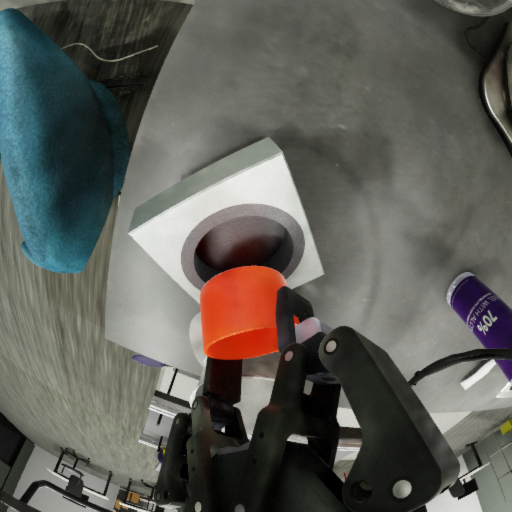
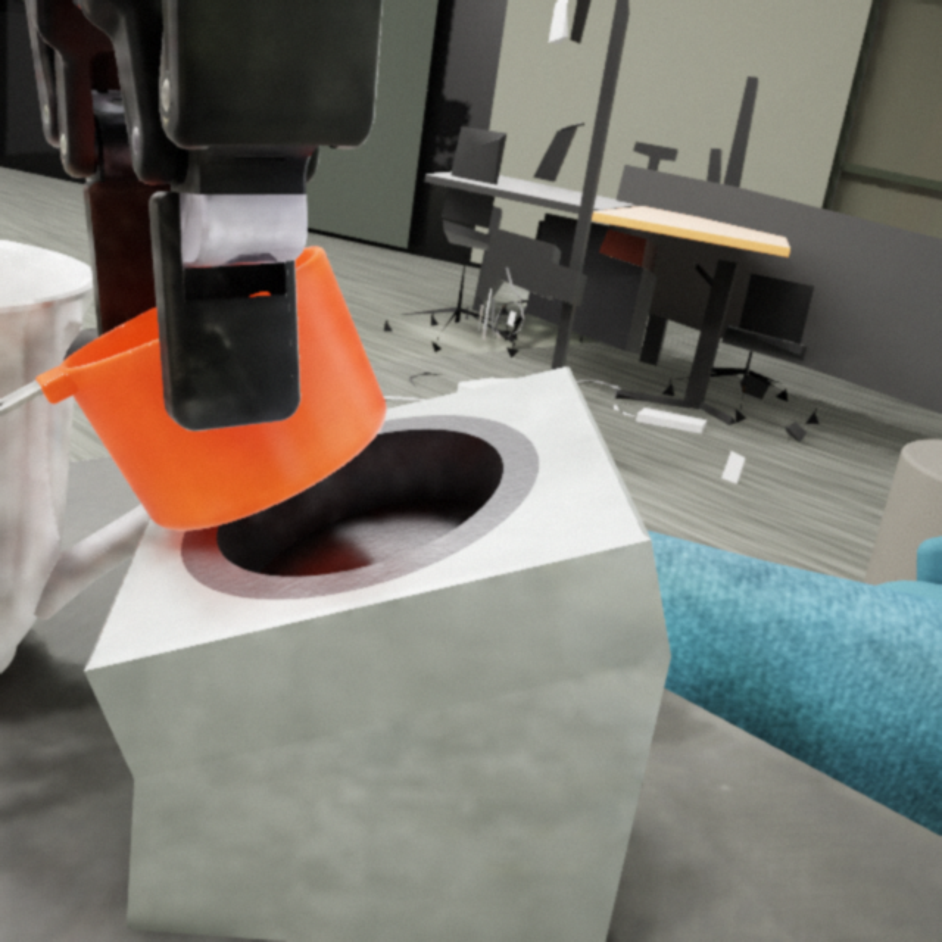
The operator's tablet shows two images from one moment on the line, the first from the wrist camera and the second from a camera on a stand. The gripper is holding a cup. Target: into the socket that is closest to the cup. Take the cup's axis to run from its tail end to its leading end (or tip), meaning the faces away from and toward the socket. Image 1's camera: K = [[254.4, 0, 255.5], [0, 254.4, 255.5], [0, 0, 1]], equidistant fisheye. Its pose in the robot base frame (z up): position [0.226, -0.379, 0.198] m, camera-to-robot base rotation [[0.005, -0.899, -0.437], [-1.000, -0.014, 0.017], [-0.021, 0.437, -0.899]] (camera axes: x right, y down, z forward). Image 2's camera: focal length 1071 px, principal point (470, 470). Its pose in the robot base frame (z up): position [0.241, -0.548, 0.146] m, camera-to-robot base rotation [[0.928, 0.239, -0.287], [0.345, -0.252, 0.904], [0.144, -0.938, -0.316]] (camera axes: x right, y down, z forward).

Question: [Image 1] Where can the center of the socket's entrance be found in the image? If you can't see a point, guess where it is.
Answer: (244, 258)
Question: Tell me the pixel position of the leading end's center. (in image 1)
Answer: (242, 288)
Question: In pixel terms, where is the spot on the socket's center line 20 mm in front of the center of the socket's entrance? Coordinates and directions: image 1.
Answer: (252, 285)
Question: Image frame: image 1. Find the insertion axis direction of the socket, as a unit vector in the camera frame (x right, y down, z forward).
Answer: [-0.22, -0.67, 0.71]
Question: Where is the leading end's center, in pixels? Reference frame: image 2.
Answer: (274, 467)
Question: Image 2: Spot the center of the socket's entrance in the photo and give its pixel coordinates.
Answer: (359, 494)
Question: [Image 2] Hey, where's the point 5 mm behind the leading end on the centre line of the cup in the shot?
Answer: (263, 445)
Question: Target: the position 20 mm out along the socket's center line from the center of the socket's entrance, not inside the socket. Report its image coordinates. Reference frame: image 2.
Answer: (331, 400)
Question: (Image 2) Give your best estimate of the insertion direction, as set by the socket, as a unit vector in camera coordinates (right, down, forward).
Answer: [0.22, 0.88, 0.43]
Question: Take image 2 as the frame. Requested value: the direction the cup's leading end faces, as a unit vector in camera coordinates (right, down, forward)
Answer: [0.38, 0.86, 0.34]
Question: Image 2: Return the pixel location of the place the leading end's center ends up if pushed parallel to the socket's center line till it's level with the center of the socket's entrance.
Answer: (282, 491)
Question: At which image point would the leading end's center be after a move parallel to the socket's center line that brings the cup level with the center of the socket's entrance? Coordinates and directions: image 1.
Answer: (240, 281)
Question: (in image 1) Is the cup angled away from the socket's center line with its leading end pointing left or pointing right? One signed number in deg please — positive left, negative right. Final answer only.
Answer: -2
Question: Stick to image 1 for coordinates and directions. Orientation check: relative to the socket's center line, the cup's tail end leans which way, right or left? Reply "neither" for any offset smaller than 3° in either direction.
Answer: neither
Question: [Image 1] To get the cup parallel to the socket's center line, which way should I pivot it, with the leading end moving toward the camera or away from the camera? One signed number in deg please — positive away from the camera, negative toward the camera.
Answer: 10
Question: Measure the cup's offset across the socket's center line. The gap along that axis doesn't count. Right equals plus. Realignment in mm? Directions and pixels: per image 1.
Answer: 5.5 mm
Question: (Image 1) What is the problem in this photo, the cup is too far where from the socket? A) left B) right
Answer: A
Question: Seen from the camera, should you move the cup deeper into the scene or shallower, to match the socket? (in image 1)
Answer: Shallower
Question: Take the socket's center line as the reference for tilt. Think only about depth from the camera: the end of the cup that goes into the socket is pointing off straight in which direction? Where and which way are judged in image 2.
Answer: Toward the camera
